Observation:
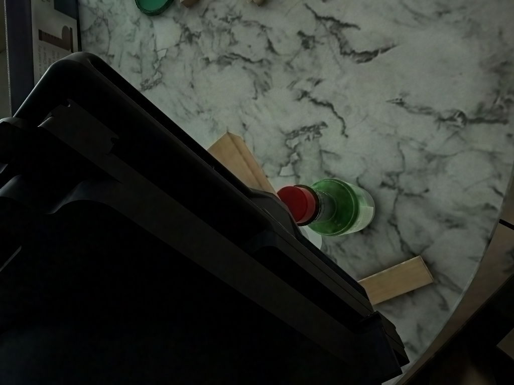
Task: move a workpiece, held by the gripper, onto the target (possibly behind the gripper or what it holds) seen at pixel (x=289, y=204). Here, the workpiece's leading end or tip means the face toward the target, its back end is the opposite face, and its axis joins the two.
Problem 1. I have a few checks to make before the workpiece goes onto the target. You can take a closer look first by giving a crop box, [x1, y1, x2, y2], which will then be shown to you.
[150, 70, 360, 280]
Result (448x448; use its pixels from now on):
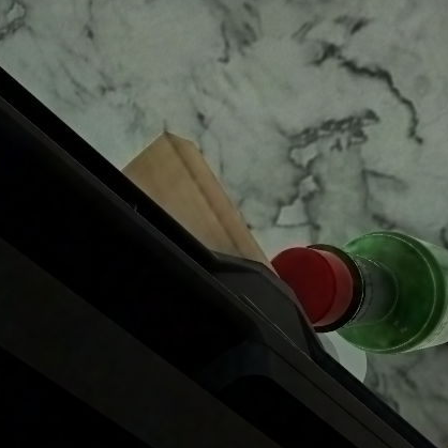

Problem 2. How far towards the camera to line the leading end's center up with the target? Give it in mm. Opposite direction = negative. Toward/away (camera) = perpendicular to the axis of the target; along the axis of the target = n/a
7.8

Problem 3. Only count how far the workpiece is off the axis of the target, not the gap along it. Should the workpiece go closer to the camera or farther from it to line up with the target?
Closer

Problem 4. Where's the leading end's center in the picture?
[229, 284]

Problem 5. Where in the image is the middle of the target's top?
[297, 286]

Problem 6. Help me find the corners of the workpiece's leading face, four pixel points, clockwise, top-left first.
[128, 198], [193, 140], [349, 386], [268, 439]

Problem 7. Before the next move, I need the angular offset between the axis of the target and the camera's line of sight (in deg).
22

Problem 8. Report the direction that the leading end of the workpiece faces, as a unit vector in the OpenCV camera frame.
[0.45, 0.05, 0.89]

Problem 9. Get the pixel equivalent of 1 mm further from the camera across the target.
3.3

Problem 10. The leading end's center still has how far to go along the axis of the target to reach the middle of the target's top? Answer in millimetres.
26.0 mm

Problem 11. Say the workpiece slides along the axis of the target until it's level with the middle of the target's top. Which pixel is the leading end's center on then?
[271, 286]

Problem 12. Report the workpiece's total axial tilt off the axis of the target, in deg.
1
